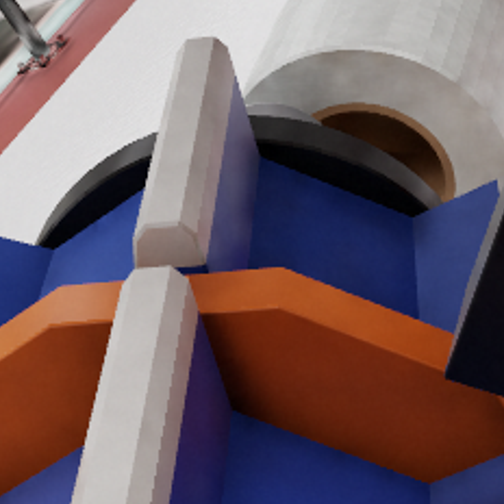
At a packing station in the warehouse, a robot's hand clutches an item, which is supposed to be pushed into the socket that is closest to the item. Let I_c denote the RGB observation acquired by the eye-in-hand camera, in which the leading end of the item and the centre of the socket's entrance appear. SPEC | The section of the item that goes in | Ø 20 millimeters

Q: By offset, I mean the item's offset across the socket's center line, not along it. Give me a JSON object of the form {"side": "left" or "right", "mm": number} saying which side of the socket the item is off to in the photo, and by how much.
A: {"side": "left", "mm": 12.4}
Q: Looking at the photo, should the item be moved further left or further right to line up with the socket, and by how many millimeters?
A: Further right, 12.4 mm
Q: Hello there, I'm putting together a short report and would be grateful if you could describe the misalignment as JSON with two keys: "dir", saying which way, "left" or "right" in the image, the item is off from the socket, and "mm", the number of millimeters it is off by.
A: {"dir": "left", "mm": 12.4}
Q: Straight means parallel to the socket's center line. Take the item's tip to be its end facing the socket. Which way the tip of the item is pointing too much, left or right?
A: It points too much to the left.
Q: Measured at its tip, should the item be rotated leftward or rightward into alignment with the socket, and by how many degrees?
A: Rightward, 8°
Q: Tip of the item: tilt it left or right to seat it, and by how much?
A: Right by 8°
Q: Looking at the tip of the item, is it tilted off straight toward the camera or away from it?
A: Away
